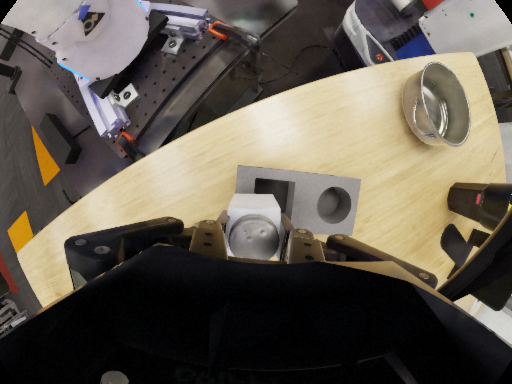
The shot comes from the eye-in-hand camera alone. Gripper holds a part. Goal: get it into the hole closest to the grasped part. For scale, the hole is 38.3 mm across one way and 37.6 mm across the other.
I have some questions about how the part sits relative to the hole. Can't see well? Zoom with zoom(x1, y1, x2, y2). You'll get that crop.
zoom(150, 130, 310, 290)
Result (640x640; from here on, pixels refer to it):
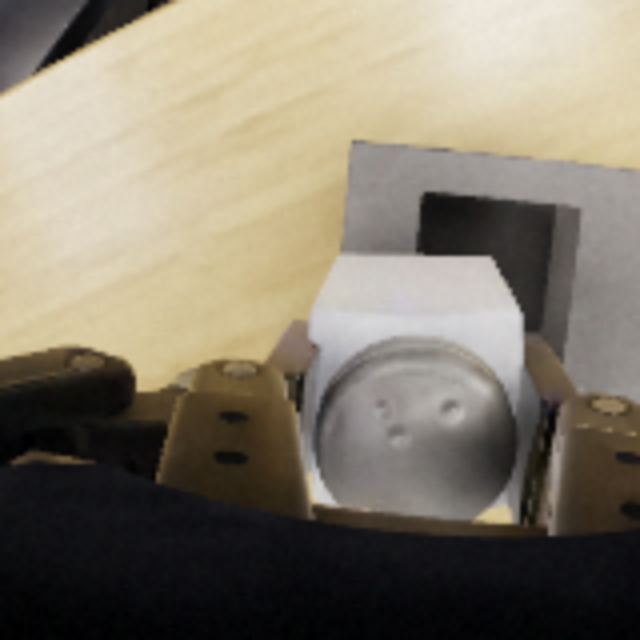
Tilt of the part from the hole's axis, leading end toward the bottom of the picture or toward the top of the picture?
Up
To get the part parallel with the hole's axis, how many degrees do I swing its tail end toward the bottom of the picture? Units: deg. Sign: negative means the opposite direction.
-2
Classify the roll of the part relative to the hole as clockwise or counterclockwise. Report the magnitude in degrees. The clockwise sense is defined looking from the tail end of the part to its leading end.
Counterclockwise, 5°
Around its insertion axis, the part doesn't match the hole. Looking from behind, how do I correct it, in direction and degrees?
Clockwise by 5°
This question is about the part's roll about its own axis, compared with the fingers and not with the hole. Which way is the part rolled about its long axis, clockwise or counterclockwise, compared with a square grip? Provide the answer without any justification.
Counterclockwise
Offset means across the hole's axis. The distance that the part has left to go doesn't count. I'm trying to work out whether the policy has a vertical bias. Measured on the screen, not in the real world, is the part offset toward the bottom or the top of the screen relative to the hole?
Bottom
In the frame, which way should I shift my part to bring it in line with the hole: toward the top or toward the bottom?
top
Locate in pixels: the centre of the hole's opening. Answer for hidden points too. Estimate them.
[494, 280]
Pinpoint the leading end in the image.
[413, 332]
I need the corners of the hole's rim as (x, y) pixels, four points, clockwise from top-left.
[421, 191], [582, 207], [562, 366], [406, 353]
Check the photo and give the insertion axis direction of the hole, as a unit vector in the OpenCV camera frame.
[-0.01, -0.13, 0.99]
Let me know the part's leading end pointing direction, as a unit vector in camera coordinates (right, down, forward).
[-0.01, -0.16, 0.99]
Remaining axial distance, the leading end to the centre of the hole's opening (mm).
Can't tell exactly from nearly end-on: probably 0 to 18 mm. A side view would help.
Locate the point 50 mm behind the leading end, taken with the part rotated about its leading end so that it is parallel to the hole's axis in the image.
[414, 400]
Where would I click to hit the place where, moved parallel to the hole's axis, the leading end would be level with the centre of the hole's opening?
[413, 320]
